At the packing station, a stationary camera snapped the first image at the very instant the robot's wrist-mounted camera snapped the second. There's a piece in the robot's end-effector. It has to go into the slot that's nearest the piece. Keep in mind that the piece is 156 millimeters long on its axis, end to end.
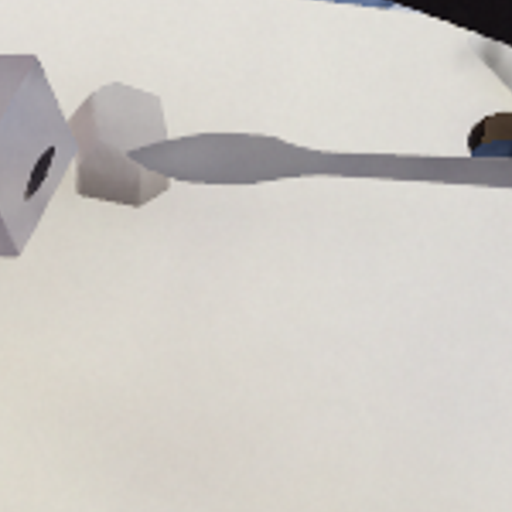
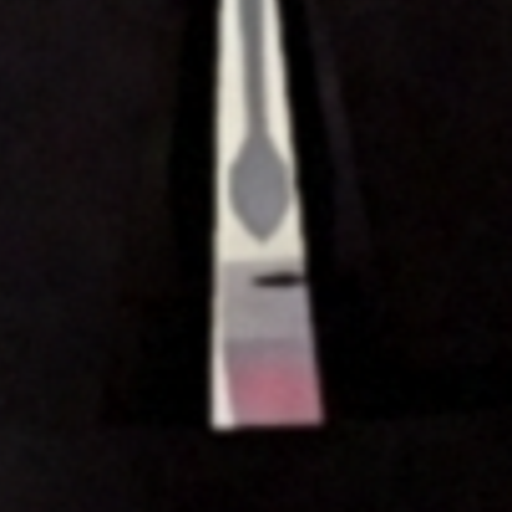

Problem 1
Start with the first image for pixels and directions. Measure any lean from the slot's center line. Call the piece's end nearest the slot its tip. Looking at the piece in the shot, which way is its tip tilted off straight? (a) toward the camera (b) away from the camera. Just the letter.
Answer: a

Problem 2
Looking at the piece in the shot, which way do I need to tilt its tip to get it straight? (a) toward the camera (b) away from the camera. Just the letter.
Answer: b

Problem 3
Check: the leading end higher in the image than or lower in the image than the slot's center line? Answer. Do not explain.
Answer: higher

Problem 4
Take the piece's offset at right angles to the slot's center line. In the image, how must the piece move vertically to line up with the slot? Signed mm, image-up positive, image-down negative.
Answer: -1.9 mm

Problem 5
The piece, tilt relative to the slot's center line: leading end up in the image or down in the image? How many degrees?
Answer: 4° up

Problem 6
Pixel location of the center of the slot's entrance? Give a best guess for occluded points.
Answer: x=39, y=172

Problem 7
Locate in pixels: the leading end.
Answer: x=126, y=153

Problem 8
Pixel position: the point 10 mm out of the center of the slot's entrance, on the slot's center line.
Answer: x=125, y=171

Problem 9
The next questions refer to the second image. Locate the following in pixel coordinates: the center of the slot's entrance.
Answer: x=282, y=280

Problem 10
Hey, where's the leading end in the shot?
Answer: x=262, y=244

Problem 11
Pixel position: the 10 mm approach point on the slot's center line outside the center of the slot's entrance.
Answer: x=279, y=237

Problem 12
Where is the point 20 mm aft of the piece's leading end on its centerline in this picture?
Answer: x=257, y=136

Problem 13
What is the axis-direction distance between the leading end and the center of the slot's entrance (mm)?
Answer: 9.6

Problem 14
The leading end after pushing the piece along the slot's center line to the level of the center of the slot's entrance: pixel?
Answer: x=266, y=285

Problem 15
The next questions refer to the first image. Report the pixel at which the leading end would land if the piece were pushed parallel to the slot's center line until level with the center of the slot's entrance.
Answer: x=44, y=154
